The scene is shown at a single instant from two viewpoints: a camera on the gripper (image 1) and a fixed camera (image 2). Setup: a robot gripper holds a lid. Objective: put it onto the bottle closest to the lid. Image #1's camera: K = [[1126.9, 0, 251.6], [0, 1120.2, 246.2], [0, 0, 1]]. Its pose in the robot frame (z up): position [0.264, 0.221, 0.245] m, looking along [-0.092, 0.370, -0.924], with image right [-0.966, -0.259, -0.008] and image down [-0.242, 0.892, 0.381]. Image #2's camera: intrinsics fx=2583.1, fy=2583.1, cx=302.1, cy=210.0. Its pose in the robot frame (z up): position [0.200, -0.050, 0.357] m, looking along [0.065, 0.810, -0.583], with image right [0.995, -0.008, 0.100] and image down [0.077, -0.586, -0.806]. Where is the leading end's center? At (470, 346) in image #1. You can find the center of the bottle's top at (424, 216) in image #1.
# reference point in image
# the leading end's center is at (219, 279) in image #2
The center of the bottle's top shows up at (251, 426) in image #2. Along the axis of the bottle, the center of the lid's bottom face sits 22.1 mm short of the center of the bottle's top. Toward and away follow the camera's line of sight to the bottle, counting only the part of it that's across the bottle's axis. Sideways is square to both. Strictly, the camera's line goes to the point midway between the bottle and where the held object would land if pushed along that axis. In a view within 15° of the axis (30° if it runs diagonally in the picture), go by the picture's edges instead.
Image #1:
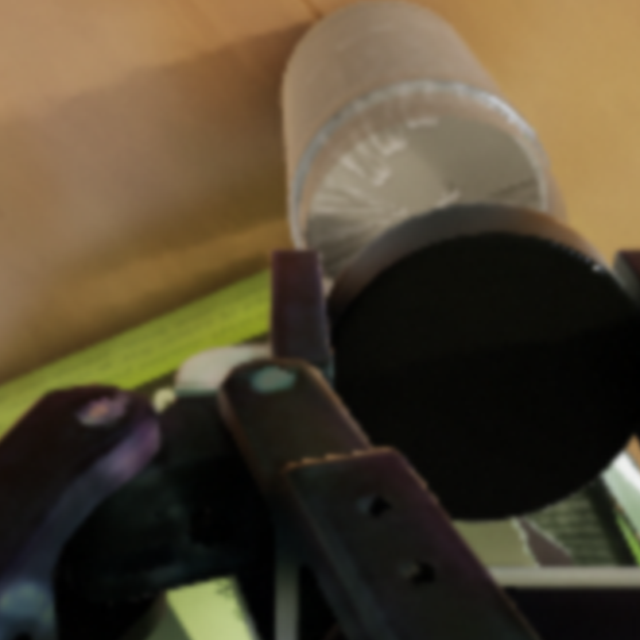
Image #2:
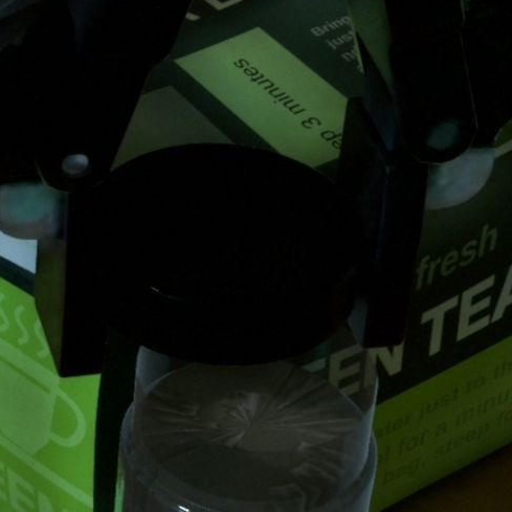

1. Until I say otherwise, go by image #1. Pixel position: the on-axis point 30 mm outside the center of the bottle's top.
(454, 295)

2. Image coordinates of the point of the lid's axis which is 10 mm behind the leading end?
(483, 380)

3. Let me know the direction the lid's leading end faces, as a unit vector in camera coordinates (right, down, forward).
[0.01, -0.39, 0.92]

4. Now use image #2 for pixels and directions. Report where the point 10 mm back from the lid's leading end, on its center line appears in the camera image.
(224, 230)

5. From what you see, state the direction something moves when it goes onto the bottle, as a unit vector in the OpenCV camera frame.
[-0.10, 0.81, 0.58]

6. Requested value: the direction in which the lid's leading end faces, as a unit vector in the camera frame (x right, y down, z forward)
[-0.10, 0.81, 0.58]

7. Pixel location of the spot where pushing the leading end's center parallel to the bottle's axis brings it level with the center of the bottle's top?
(208, 383)

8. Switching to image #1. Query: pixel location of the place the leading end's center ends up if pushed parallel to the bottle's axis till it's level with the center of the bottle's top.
(447, 284)

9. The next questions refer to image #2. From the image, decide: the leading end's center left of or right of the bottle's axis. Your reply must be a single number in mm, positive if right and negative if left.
-8

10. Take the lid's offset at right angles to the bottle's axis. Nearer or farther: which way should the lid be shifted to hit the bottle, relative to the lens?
Nearer

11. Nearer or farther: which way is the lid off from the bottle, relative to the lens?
Farther

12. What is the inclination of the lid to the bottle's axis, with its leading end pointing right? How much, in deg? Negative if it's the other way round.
-0.1

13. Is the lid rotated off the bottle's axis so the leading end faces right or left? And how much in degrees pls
0.1 deg left
